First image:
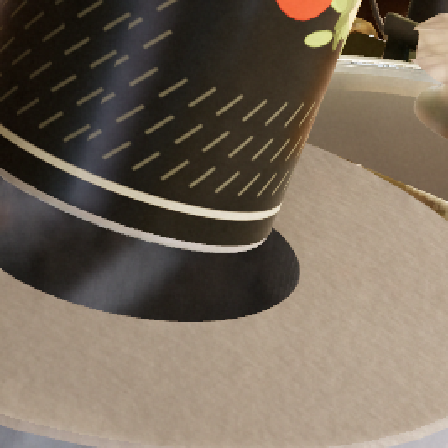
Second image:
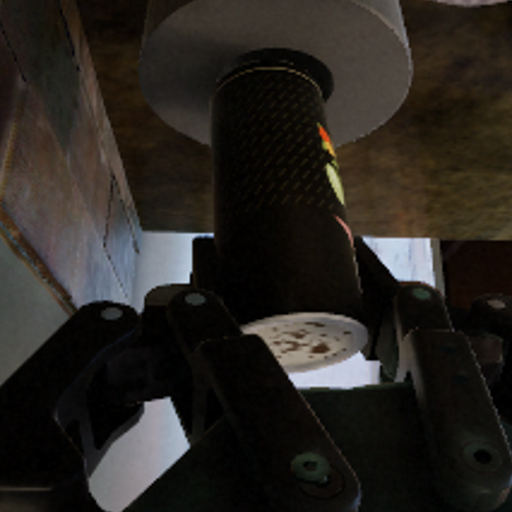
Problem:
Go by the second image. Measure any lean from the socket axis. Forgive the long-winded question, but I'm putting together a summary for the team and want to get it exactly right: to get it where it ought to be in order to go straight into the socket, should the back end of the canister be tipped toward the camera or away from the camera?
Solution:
Away

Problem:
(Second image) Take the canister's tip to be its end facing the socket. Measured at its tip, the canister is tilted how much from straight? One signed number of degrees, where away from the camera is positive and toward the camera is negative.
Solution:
+10°

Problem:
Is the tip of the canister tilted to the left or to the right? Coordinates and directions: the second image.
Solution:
The tip is tilted to the left.

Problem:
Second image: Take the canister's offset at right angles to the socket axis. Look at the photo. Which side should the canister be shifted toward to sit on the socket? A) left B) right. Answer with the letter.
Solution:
B

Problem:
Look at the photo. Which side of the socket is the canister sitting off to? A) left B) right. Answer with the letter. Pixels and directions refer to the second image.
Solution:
A

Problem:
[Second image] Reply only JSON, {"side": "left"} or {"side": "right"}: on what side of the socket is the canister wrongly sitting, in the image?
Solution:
{"side": "left"}
